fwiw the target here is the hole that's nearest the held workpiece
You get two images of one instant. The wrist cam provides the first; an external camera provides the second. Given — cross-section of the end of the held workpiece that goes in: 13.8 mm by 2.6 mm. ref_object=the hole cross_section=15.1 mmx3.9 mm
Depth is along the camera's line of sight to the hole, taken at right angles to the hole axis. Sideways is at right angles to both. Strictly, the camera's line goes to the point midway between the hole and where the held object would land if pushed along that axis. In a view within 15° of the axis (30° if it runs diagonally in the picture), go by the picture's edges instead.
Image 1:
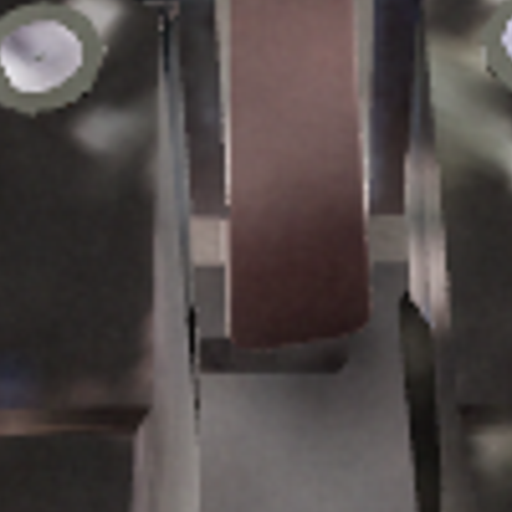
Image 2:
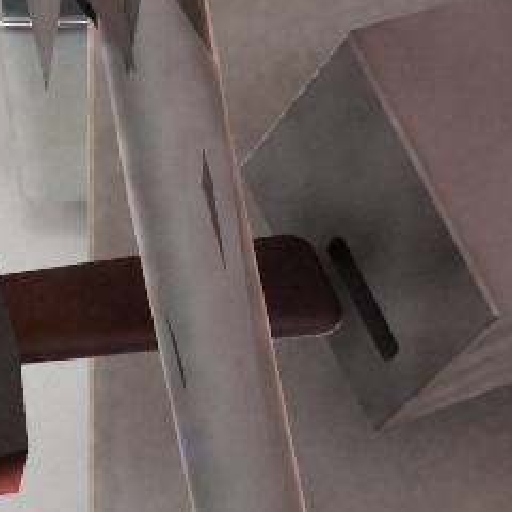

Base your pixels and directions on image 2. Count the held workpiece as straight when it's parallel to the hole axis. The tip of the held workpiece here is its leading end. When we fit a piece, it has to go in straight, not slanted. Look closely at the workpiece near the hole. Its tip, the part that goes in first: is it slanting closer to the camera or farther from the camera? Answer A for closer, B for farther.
A

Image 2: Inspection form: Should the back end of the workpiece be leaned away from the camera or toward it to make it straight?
The back end should be leaned 6° toward the camera.

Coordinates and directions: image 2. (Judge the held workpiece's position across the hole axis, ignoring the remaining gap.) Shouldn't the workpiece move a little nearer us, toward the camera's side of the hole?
Yes

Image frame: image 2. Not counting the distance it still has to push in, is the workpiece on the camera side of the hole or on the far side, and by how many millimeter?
On the far side, 1.6 mm.

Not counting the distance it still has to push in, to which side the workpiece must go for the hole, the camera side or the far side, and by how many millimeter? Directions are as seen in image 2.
To the camera side, 1.6 mm.

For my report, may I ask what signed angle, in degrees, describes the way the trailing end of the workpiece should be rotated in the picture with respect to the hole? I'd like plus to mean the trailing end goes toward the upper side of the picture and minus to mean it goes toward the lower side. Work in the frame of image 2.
-10°

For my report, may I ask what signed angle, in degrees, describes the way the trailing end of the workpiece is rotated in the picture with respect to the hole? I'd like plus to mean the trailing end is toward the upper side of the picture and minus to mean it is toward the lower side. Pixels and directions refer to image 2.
+10°

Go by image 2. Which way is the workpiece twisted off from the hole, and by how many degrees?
Counterclockwise, 16°

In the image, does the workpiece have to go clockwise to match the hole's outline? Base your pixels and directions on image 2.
Yes.

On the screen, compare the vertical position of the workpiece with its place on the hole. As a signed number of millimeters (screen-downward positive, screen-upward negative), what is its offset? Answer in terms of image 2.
-3.0 mm
